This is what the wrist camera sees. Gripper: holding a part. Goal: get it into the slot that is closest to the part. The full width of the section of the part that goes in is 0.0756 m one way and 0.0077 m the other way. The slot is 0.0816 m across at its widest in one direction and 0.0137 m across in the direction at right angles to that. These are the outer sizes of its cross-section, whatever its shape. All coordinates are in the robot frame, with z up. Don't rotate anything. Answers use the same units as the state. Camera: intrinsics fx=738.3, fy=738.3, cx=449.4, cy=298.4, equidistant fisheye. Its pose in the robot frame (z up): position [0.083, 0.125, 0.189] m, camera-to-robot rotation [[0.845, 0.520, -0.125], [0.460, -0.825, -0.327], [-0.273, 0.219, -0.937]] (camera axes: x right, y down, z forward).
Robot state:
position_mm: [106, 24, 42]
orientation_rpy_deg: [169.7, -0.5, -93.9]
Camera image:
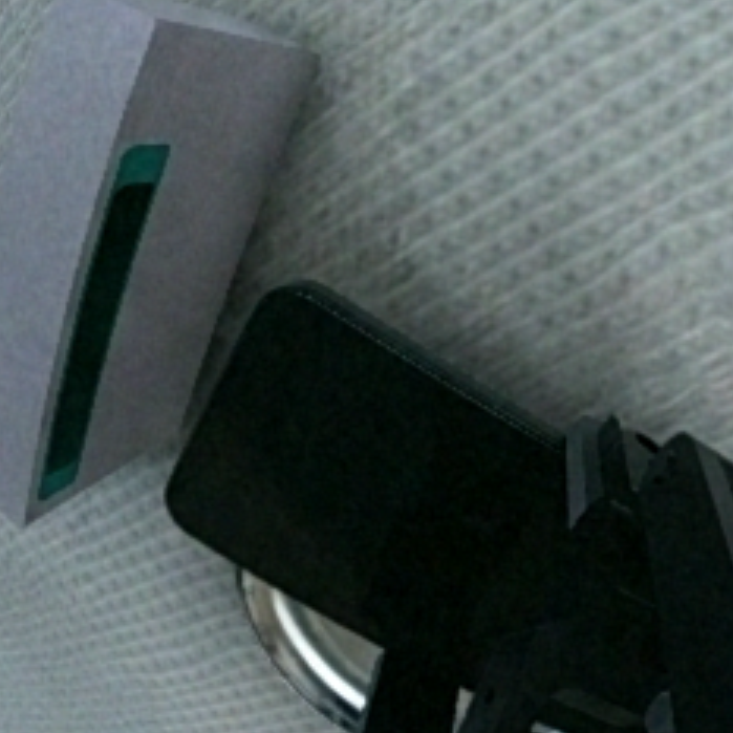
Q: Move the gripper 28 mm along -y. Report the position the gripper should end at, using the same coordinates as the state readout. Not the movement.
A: [106, -4, 42]

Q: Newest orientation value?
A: [169.7, -0.5, -93.9]
